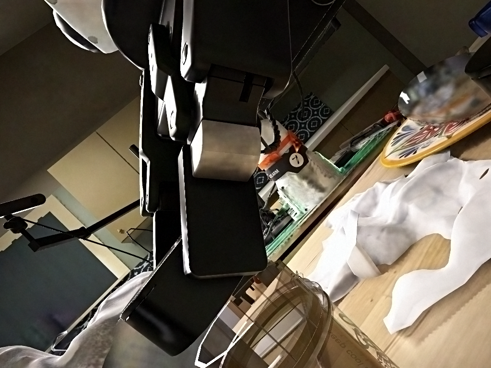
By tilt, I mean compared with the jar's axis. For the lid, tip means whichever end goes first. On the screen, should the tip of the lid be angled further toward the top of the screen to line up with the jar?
No
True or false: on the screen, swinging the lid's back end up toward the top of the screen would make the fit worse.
False
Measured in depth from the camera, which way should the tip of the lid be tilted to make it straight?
Toward the camera
